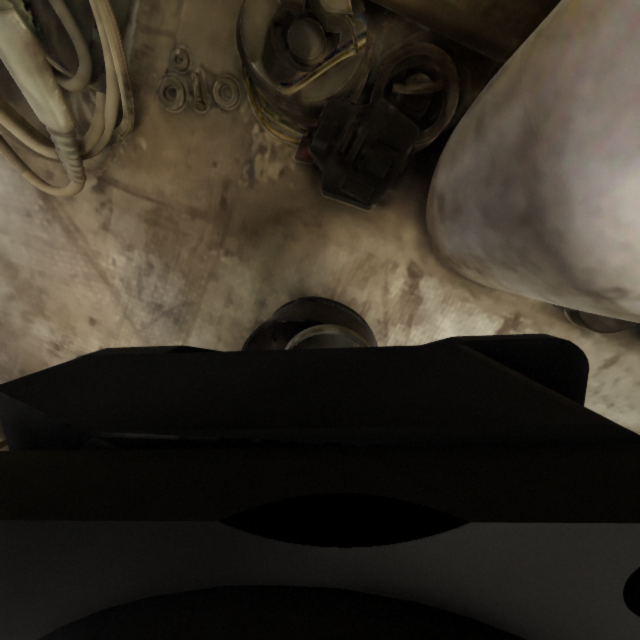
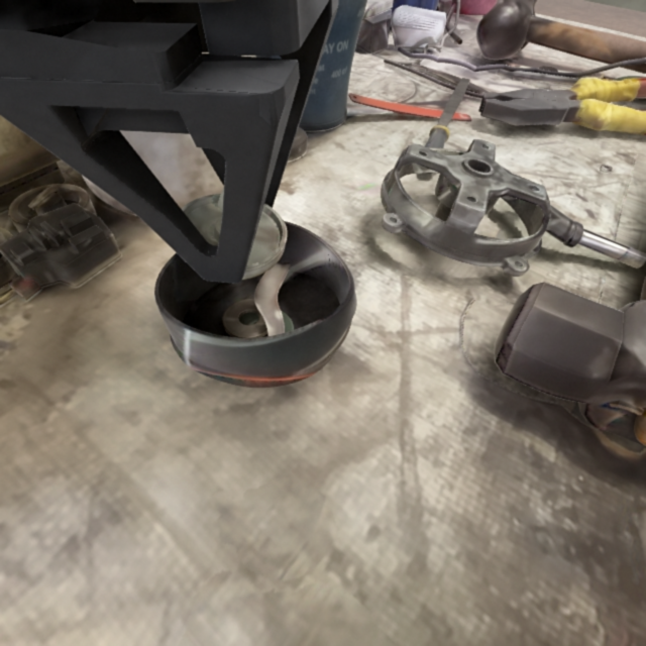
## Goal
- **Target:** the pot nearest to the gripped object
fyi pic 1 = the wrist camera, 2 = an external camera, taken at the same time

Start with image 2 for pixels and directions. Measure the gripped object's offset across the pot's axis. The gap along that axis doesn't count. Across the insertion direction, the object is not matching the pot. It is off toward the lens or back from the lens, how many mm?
Back from the lens, 16 mm.

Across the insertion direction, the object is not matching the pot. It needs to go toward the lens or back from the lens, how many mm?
Toward the lens, 16 mm.

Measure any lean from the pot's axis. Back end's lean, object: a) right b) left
a

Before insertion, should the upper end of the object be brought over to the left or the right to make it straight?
left

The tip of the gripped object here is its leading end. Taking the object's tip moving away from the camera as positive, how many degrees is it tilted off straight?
4.9°

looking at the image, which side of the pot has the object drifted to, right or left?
left

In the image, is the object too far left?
Yes

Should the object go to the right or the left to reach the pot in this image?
The right
